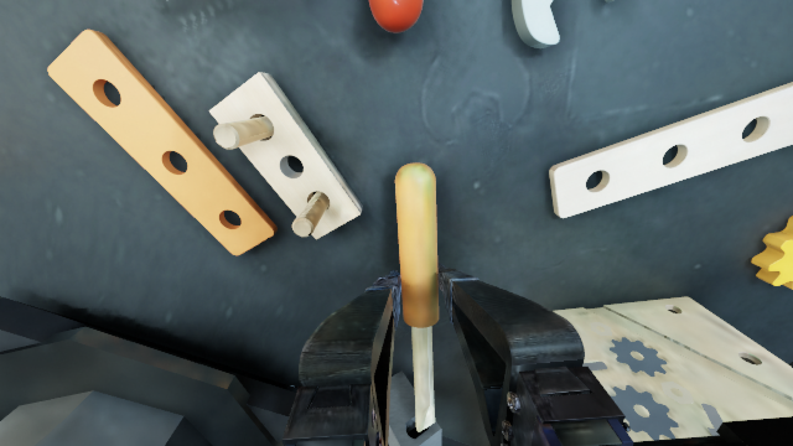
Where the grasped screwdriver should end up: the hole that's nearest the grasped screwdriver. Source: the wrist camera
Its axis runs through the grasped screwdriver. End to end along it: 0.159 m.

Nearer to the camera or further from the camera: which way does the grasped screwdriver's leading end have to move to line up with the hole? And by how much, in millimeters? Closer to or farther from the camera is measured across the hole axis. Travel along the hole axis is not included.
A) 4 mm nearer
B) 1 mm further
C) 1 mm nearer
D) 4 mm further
D
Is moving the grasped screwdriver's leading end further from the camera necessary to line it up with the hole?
yes
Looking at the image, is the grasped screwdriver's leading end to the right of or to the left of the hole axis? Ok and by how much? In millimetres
5 mm right
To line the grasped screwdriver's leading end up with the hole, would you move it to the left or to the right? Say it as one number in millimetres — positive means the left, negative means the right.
5
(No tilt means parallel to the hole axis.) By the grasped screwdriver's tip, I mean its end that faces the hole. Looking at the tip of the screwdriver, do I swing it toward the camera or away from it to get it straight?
Away
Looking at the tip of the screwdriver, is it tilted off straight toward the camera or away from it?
Toward
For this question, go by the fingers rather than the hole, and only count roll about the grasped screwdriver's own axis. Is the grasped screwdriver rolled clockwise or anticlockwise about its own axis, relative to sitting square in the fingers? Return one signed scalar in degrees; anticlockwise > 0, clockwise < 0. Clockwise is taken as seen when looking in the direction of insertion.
28
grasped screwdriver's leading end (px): (425, 426)
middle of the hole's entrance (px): (417, 425)
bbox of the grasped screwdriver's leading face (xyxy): [415, 418, 435, 433]
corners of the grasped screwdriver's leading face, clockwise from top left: (415, 428), (432, 418), (435, 423), (418, 433)
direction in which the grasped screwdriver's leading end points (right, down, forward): [0.06, 0.97, 0.24]
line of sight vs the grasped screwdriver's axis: 38°
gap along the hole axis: 8 mm
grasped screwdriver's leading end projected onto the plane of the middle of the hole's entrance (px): (426, 433)
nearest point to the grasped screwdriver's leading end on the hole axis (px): (416, 418)
